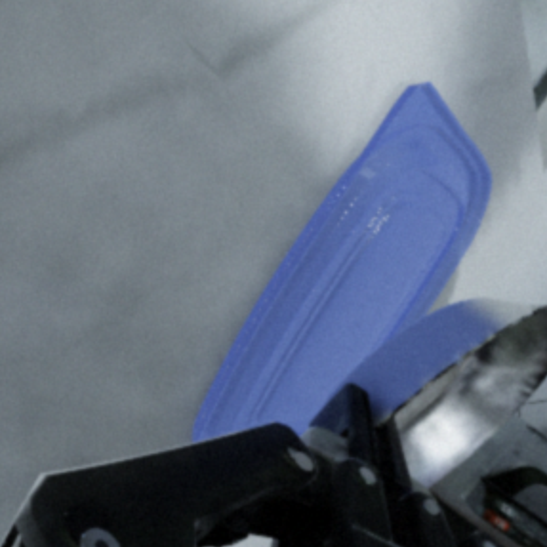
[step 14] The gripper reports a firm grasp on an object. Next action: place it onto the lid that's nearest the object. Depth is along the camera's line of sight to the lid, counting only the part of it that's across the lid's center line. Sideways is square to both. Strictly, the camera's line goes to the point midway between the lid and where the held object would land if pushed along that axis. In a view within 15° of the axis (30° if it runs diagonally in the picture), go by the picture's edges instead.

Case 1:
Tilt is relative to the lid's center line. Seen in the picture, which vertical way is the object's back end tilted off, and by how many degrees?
Down, 10°
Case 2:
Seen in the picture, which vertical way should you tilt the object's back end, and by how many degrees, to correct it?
Up, 10°
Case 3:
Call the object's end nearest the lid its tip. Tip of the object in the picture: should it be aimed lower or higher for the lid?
lower
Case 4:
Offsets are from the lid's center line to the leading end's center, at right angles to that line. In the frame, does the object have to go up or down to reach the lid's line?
It has to go up in the frame.
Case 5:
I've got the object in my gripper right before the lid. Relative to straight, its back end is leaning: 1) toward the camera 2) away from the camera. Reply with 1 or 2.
1
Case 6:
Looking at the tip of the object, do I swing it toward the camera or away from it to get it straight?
Toward
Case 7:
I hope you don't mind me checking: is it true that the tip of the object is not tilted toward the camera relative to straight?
Yes
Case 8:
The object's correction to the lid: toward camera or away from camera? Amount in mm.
Toward camera, 19.9 mm.
